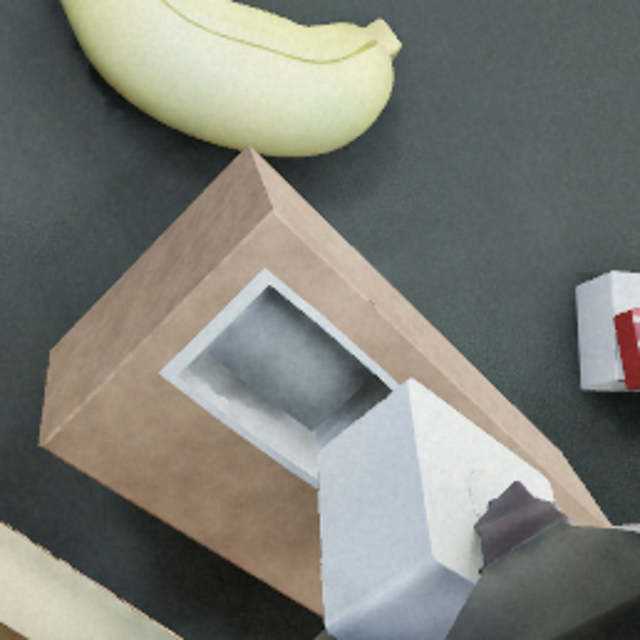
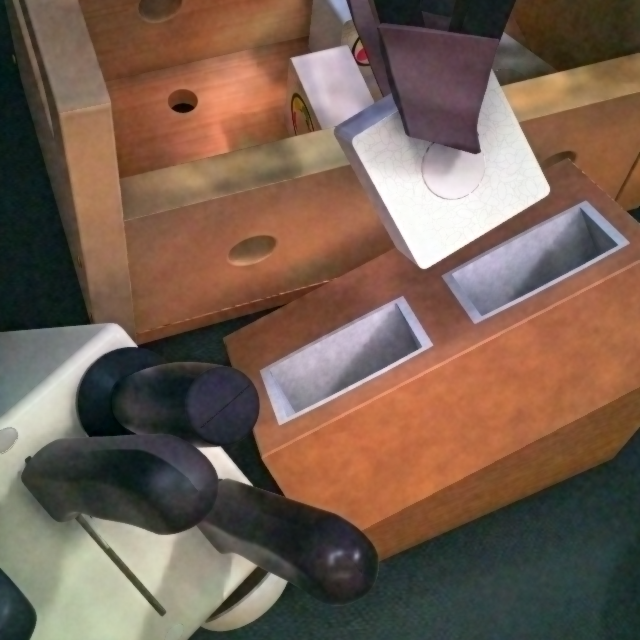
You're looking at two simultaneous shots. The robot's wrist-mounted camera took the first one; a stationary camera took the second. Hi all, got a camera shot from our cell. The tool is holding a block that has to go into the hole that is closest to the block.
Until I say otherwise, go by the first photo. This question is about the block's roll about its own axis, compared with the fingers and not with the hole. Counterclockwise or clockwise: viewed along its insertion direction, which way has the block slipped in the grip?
It has slipped counterclockwise in the grip.
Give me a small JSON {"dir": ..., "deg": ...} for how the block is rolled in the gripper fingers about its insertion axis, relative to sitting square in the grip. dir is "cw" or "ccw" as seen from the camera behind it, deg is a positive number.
{"dir": "ccw", "deg": 9}
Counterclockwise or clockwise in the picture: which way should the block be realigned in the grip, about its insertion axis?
clockwise
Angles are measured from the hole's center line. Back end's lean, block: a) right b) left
b
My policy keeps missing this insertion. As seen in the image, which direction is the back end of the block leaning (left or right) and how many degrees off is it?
Left, 11 degrees
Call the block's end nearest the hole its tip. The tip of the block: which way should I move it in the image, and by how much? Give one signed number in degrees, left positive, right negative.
11°
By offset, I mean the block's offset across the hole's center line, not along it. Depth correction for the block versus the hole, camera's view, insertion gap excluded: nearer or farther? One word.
nearer
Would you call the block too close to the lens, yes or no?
No
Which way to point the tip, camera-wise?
Away from the camera.
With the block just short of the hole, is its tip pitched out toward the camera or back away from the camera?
Out toward the camera
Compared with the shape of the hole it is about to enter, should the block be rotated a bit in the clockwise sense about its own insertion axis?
Yes
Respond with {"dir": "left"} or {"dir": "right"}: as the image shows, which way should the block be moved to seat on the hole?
{"dir": "left"}
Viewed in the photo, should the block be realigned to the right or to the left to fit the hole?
Left
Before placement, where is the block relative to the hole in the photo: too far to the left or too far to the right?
It's too far to the right.
